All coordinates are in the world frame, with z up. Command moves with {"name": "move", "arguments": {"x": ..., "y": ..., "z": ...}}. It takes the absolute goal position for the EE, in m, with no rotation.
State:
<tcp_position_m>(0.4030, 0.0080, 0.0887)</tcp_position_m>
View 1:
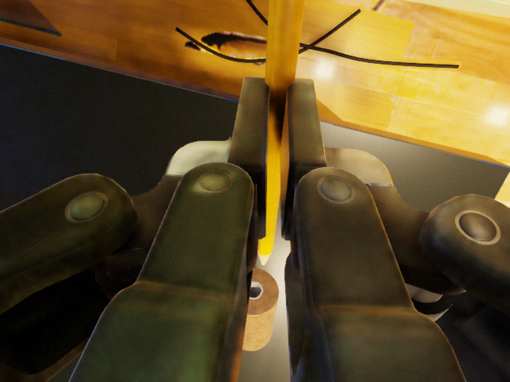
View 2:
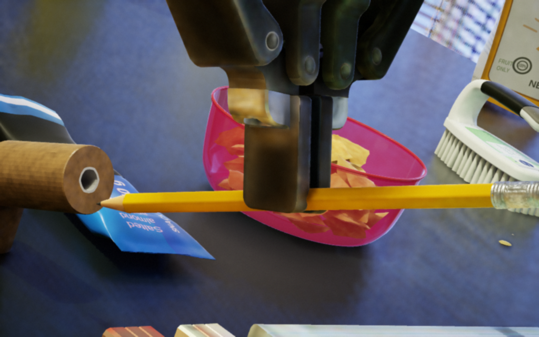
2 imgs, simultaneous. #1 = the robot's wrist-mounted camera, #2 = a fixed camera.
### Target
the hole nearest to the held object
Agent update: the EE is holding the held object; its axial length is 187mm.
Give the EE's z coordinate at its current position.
0.0887
